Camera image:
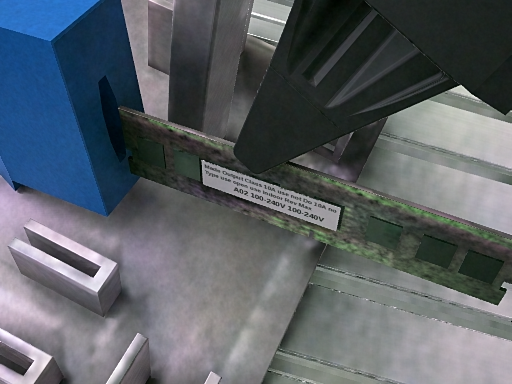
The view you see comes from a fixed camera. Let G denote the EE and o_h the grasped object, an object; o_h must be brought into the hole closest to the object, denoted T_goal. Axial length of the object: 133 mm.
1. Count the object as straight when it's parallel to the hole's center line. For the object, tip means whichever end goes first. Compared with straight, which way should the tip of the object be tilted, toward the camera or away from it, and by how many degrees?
Away from the camera, 4.0°
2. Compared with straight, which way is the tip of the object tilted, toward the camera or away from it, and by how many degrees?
Toward the camera, 4.0°
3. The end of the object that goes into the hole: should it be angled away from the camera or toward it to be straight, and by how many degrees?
Away from the camera, 4.0°
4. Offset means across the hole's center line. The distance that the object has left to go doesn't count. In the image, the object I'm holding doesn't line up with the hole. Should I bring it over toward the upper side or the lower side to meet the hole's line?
upper
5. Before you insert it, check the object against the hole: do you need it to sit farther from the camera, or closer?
Closer
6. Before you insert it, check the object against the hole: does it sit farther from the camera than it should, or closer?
Farther
